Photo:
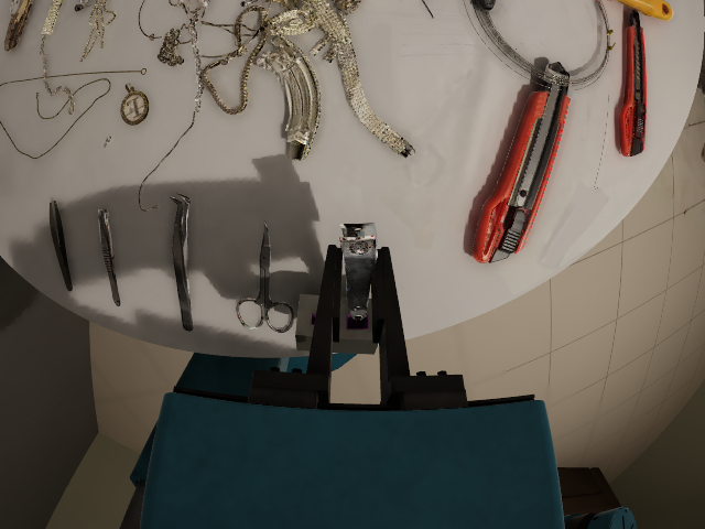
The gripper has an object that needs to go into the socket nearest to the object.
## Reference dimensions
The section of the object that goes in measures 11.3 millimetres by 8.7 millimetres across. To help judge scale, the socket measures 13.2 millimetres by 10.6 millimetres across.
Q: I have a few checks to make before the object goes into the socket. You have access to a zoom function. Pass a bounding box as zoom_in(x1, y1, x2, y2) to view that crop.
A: zoom_in(280, 260, 400, 380)
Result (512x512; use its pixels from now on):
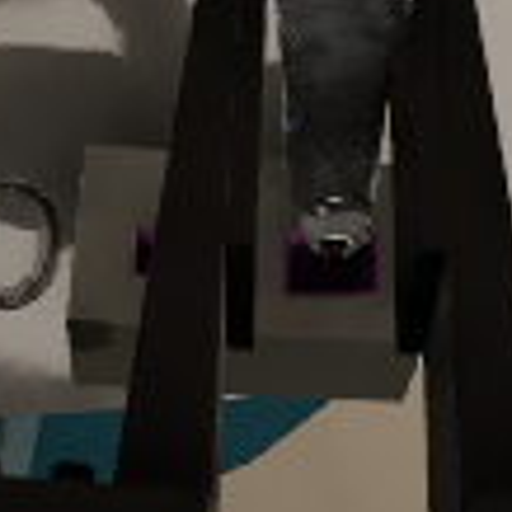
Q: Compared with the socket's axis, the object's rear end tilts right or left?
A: left
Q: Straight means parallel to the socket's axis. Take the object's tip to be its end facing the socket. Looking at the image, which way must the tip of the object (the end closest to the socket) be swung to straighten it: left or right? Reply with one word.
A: left
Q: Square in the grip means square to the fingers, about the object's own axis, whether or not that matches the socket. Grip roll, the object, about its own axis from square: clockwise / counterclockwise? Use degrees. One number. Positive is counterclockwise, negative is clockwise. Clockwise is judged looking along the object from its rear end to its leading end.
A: -2.2
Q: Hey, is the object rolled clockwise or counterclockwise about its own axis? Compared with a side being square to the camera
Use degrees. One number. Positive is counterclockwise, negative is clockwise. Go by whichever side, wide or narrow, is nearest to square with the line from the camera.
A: -0.9
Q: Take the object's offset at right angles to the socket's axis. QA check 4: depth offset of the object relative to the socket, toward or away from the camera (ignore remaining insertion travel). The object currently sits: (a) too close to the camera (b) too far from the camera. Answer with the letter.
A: b
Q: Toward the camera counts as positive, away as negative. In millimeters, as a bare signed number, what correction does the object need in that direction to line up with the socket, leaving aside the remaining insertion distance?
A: 3
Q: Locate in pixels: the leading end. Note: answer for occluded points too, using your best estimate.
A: (334, 237)
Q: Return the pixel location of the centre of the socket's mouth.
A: (332, 263)
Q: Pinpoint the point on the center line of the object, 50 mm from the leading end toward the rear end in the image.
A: (340, 20)
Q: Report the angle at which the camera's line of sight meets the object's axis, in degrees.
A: 30.9°
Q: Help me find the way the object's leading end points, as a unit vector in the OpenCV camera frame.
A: [0.00, 0.64, 0.77]
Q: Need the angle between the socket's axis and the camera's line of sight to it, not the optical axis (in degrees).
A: 29.6°
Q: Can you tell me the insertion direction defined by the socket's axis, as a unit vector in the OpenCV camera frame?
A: [-0.10, 0.62, 0.77]
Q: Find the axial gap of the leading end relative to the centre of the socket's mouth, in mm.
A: 3 mm
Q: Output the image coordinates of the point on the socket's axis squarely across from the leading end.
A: (334, 254)
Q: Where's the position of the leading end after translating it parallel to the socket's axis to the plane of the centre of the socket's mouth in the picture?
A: (332, 246)
